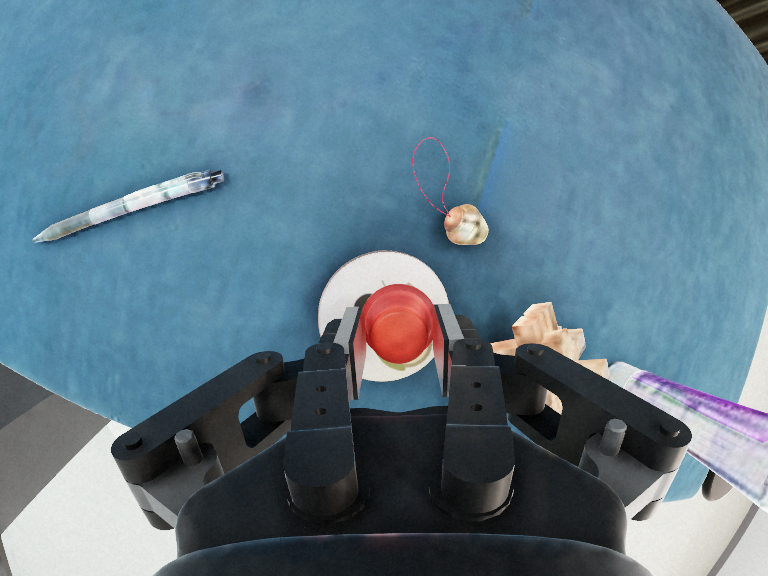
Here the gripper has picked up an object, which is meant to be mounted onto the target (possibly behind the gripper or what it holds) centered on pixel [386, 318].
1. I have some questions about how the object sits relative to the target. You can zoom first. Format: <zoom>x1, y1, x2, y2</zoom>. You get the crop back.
<zoom>230, 200, 510, 480</zoom>
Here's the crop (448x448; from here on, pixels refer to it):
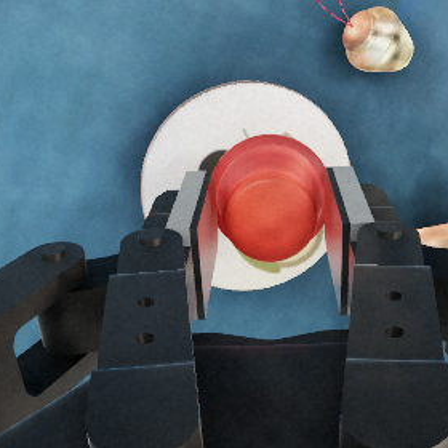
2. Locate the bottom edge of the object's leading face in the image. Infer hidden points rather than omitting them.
(269, 253)
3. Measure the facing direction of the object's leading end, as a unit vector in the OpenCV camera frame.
[0.04, -0.14, 0.99]
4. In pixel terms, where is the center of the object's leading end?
(270, 194)
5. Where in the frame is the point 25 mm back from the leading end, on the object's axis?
(270, 218)
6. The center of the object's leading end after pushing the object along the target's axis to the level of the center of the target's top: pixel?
(249, 172)
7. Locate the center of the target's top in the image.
(249, 190)
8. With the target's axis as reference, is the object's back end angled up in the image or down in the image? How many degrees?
0°
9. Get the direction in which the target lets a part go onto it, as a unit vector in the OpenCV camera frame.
[-0.16, -0.13, 0.98]
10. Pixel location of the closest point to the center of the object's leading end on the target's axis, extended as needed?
(270, 215)
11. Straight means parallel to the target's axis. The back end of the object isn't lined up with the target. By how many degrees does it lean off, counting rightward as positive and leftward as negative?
-11°
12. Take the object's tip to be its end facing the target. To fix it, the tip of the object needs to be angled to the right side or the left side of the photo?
It needs to be angled to the left side.
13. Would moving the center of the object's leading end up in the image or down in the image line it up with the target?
down
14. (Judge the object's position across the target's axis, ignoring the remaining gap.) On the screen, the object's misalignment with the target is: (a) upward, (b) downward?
(a) upward
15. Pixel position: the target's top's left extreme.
(141, 193)
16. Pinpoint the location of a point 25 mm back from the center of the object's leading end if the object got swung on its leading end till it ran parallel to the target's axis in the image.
(291, 216)
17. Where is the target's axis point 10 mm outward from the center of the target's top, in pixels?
(255, 196)
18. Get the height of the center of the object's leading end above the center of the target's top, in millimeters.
34.5 mm
